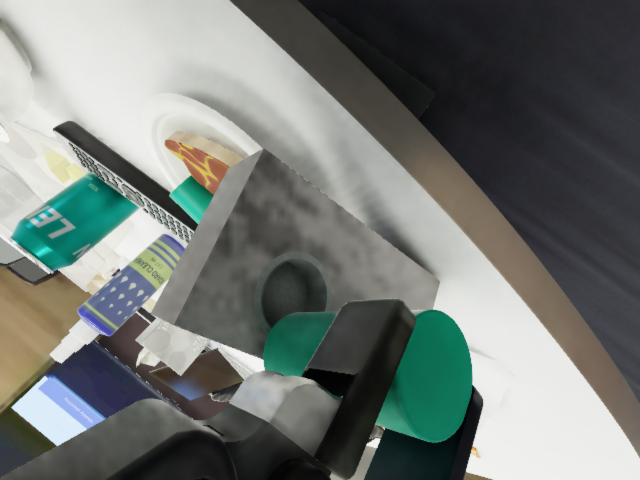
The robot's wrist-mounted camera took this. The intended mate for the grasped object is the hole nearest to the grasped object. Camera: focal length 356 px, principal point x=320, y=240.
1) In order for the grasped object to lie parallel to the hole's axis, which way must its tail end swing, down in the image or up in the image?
Down
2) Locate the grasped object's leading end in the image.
x=298, y=353
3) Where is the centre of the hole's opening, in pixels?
x=296, y=297
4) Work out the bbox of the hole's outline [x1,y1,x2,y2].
[261, 258, 326, 337]
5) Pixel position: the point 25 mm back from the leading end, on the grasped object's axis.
x=342, y=359
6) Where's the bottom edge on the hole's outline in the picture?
x=286, y=336
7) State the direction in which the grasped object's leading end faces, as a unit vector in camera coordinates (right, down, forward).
[-0.60, 0.17, 0.78]
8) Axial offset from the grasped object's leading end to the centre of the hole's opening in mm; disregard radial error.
9.7 mm
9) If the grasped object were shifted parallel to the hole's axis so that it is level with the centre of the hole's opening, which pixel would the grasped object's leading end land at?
x=284, y=348
